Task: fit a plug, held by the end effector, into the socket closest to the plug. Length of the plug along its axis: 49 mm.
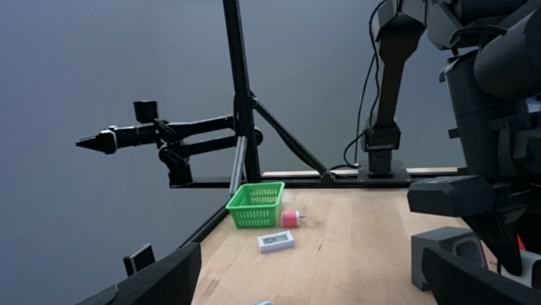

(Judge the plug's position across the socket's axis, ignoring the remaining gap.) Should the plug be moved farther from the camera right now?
Yes
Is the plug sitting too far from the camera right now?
No
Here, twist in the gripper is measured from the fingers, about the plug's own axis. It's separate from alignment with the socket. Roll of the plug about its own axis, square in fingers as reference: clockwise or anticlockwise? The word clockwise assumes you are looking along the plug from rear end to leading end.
clockwise
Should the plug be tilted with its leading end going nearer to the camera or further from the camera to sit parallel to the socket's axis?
further
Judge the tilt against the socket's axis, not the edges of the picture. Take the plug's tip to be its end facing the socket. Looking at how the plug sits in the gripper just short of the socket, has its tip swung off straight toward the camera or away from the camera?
Its tip has swung 4° toward the camera.
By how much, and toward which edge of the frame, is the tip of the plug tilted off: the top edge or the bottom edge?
9° toward the top edge
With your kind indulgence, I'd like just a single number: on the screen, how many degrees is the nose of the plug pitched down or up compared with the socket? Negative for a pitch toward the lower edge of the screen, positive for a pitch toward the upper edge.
+9°
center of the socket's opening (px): [468, 256]
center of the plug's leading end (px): [490, 256]
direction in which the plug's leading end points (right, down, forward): [-0.23, 0.00, 0.97]
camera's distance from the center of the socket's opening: 41.8 cm
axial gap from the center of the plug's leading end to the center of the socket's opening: 28.4 mm
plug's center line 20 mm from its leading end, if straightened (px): [509, 259]
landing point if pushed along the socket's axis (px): [467, 251]
